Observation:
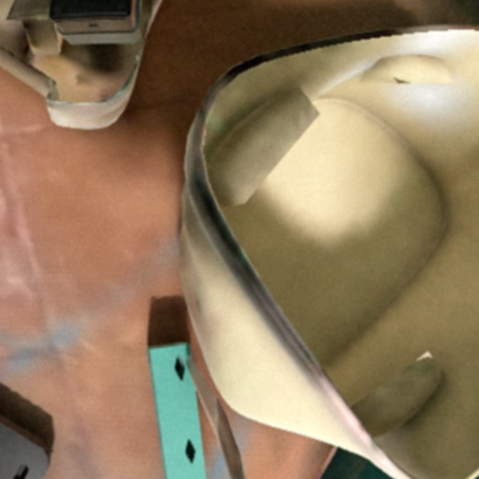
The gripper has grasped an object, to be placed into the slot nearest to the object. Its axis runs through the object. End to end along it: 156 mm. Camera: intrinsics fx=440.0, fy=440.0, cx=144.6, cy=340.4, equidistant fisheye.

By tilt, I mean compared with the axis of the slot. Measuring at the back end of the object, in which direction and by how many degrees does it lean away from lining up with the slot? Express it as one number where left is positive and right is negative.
+5°
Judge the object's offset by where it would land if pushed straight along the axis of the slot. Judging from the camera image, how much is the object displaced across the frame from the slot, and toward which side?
3.5 mm toward the right
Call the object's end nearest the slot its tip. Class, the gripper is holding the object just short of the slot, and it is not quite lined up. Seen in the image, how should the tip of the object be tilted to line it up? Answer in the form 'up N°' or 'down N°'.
down 4°
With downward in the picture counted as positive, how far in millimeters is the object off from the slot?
-1.9 mm
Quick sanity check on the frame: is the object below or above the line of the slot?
Above
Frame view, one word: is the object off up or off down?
up
